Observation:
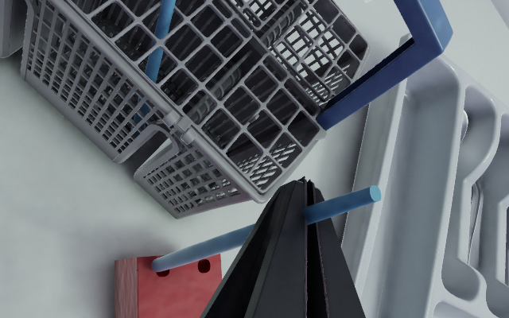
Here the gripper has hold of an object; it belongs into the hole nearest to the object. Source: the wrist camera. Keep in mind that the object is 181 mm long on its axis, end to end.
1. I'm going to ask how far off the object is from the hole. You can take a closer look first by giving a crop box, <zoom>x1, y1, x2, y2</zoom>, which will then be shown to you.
<zoom>100, 218, 200, 318</zoom>
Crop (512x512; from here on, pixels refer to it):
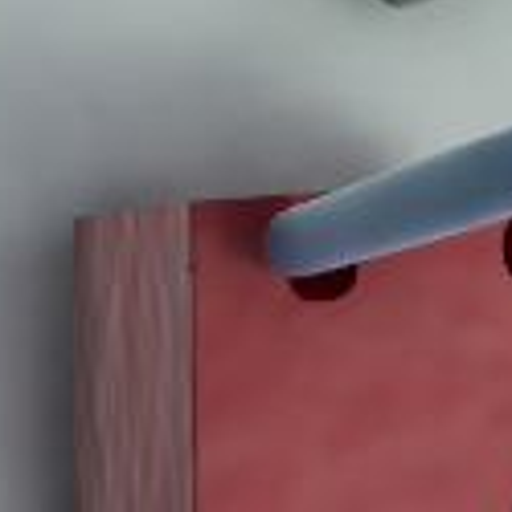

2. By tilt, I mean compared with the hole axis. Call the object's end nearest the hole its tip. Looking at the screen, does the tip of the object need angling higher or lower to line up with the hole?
Higher

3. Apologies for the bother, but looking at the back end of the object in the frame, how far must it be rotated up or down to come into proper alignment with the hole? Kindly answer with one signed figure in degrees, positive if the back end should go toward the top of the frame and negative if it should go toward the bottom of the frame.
-4°

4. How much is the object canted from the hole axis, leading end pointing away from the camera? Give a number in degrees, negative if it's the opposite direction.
4

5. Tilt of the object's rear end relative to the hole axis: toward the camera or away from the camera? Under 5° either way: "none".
none

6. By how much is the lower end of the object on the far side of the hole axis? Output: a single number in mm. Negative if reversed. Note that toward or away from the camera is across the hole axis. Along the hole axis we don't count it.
-4

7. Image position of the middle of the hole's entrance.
[322, 264]

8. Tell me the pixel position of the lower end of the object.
[296, 243]

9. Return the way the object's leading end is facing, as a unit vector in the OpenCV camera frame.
[-0.44, 0.30, 0.85]

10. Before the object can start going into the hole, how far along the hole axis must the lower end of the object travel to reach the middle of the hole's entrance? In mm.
4 mm

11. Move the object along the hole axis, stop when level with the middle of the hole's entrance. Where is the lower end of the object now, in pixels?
[285, 244]
